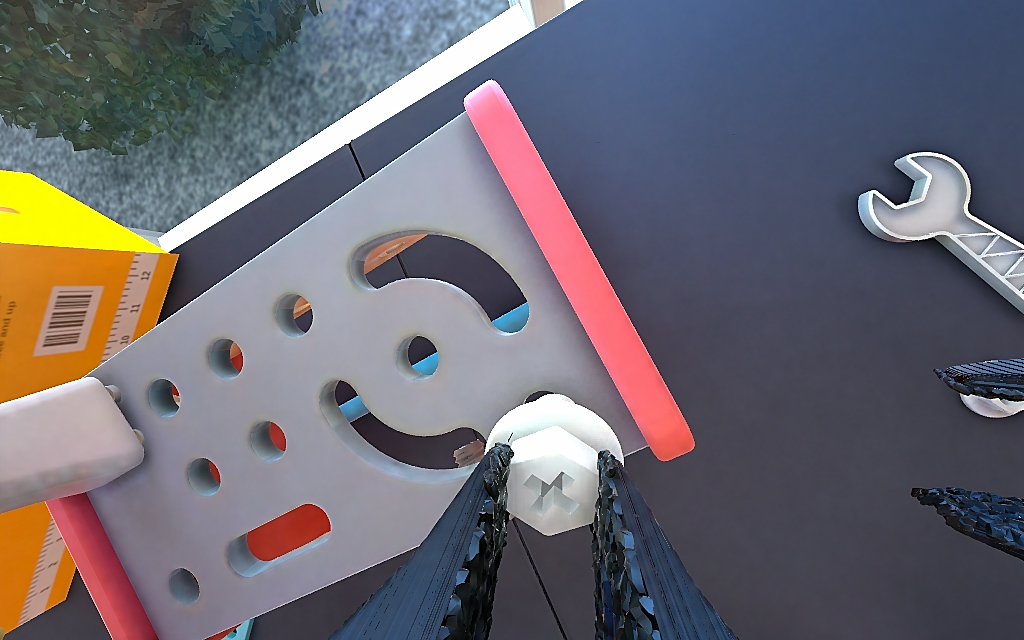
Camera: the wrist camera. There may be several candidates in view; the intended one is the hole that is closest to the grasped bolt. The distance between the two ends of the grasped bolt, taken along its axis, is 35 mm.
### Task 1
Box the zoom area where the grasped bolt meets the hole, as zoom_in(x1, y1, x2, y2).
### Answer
zoom_in(460, 280, 680, 500)
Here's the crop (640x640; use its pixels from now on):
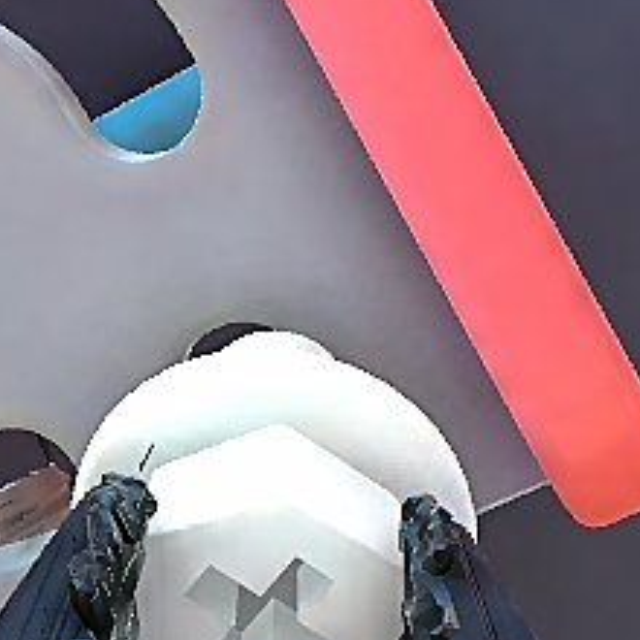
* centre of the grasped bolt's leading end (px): [278, 383]
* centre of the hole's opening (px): [245, 392]
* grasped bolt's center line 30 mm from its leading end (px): [272, 574]
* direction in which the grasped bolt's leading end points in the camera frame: [0.13, -0.28, 0.95]
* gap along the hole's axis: 4.6 mm
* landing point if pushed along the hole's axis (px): [281, 371]
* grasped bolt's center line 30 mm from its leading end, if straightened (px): [248, 496]
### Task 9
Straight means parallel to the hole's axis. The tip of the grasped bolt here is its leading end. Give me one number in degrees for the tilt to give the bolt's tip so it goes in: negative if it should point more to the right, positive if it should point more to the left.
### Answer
-7°
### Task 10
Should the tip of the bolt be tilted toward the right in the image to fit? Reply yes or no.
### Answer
yes
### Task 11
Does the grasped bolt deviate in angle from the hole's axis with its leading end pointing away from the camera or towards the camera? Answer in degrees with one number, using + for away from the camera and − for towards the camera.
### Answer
-11
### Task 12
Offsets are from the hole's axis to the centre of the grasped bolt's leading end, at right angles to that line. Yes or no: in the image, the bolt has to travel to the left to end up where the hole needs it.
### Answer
Yes
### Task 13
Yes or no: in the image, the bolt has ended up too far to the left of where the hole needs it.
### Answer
No
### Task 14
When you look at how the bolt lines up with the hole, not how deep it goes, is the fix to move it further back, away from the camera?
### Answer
Yes
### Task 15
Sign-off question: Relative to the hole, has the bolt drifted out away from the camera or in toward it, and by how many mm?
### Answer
In toward the camera, 3.6 mm
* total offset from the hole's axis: 4.8 mm
